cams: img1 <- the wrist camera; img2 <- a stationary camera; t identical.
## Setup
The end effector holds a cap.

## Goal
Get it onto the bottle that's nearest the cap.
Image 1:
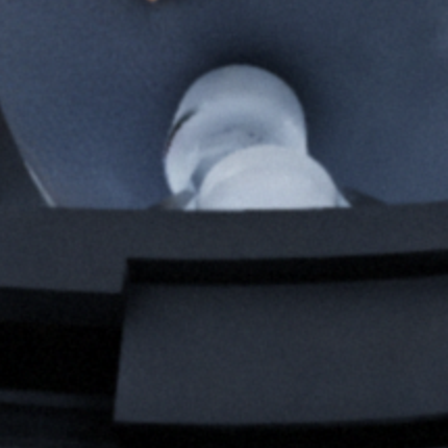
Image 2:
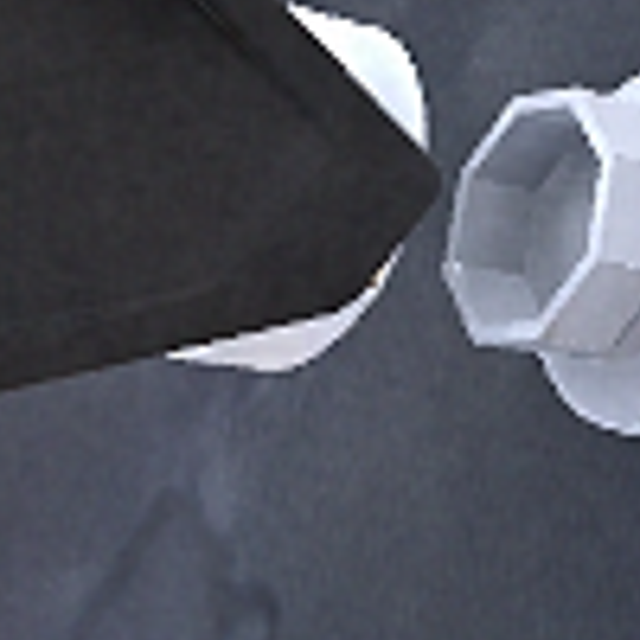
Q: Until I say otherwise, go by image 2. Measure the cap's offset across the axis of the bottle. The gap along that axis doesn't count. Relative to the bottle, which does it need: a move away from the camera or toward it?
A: toward

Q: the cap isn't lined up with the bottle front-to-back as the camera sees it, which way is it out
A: back, away from the camera

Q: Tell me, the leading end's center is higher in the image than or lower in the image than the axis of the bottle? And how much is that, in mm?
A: Lower, 1.7 mm

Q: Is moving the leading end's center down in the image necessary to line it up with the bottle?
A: No

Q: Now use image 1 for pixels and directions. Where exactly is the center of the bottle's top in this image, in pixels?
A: [231, 190]

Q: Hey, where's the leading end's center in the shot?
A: [267, 207]

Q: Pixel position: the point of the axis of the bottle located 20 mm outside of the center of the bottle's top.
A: [227, 234]

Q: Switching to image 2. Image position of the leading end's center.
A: [333, 196]

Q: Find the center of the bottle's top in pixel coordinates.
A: [525, 213]

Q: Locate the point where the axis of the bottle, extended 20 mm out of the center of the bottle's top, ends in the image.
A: [318, 171]

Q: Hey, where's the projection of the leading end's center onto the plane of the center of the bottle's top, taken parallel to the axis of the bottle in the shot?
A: [467, 222]

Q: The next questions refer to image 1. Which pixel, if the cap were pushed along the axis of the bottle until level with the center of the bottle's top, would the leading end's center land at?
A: [268, 179]

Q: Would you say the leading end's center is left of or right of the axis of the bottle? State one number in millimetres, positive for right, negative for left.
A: 7.3

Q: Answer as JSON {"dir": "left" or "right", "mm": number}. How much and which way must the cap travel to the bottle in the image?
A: {"dir": "left", "mm": 7.3}
